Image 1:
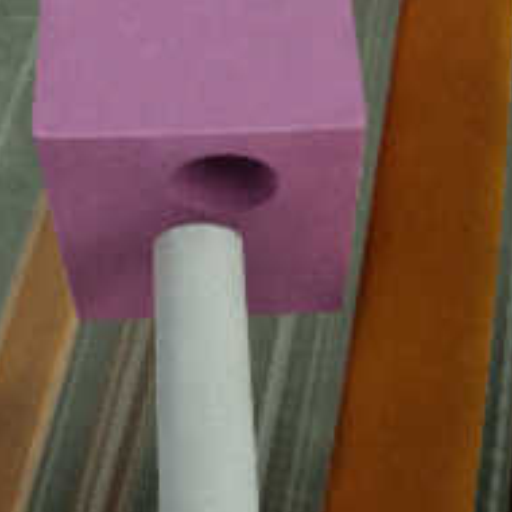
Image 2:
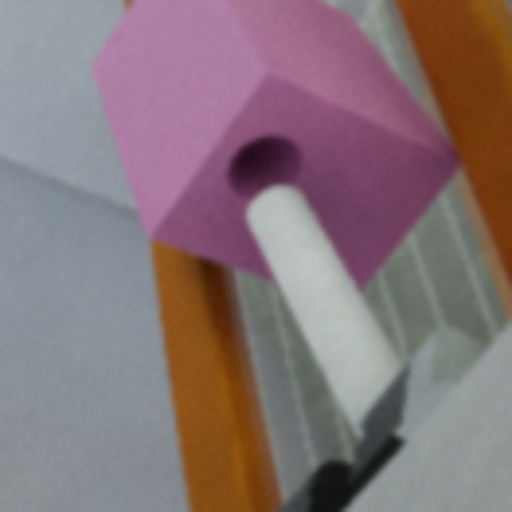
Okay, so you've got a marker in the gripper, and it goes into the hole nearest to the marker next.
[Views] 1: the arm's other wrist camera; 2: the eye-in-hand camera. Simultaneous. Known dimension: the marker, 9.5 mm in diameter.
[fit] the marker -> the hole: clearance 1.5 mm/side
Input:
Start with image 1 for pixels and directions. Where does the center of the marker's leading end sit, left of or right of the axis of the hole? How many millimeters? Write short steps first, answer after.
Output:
Leading end at (198, 245), hole at (222, 185)
Gap along the axis ≈ 6.8 mm
Pushed straight in, it lands at (196, 193)
Its miss has a component of 26.0 px left
Scale that way ≈ 9.04 px/mm
Offset = 26.0 / 9.04 = 2.9 mm
Answer: Left, 2.9 mm

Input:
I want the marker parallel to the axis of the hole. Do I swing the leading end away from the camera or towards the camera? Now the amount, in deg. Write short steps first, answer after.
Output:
If it were straight, the marker would be seen about 61° from end-on
It's seen about 61° from end-on
Its rear end leans 61 - 61 = 0°
Answer: 0 degrees

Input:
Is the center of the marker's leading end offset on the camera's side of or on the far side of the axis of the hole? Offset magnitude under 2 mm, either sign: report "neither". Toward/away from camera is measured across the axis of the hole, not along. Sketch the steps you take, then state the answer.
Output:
Image 1: leading end at (198, 245), hole at (222, 185)
Image 2: leading end at (276, 210), hole at (265, 168)
Let g be the gap along the axis, d the offset away from image 1's camera, and s the offset to the right in image 1
s ≈ -2.9 mm
In image 1 it looks 6.6 mm out along the axis: 0.85 g + 0.52 d + 0.01 s = 6.6
In image 2 it looks -1.6 mm across the axis (right is positive): 0.54 d + 0.84 s = -1.6
Solving: g = 6.9 mm, d = 1.5 mm
Answer: neither
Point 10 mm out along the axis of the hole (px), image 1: (225, 264)
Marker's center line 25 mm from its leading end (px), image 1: (207, 460)
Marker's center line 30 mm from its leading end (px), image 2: (347, 342)
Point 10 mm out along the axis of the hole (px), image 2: (285, 206)
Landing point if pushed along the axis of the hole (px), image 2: (262, 185)
